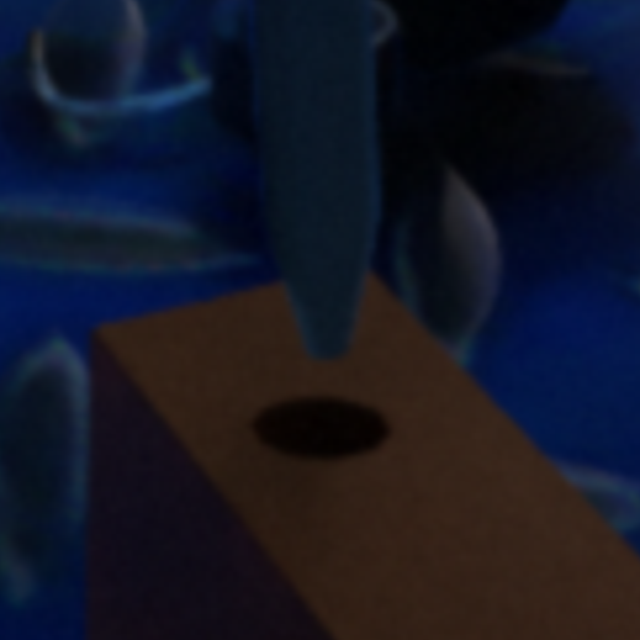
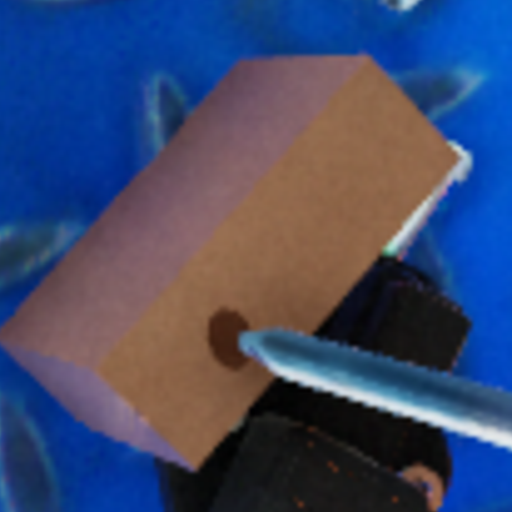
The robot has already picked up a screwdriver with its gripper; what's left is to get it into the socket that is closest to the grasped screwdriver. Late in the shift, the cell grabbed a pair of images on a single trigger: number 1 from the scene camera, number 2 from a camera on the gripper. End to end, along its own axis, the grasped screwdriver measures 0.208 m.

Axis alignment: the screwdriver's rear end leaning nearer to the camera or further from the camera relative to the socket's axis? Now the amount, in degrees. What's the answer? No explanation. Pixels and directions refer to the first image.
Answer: 4 degrees nearer

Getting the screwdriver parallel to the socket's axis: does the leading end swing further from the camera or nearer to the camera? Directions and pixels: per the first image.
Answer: Nearer

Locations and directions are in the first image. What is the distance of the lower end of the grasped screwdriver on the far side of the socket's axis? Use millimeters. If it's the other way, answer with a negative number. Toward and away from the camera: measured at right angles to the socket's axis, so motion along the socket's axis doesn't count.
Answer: 0.0

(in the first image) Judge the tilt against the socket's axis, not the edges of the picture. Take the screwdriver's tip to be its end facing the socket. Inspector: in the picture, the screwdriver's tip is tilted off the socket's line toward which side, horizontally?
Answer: Right

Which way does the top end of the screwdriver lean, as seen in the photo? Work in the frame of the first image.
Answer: Left

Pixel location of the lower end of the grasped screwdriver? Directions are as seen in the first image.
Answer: (329, 350)

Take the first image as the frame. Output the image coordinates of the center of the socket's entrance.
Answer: (320, 427)

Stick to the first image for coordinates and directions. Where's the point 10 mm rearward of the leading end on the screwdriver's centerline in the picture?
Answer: (317, 195)

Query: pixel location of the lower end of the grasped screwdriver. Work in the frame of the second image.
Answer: (246, 341)

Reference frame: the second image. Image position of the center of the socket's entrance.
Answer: (230, 339)

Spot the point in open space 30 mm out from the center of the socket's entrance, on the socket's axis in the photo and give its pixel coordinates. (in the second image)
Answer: (339, 366)

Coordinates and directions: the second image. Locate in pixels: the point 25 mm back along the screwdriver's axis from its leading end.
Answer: (359, 381)

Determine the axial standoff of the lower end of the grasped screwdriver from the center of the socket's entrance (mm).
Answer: 5.0

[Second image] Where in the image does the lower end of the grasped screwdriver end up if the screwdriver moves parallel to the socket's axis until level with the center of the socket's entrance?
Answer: (229, 337)

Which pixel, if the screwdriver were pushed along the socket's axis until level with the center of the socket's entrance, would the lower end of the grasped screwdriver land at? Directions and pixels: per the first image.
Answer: (324, 428)

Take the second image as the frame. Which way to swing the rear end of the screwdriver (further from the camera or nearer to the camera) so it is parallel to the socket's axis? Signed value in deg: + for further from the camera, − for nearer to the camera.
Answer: -7

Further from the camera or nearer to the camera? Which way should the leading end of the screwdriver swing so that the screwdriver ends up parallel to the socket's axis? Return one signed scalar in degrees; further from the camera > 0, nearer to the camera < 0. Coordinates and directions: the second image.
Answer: 7
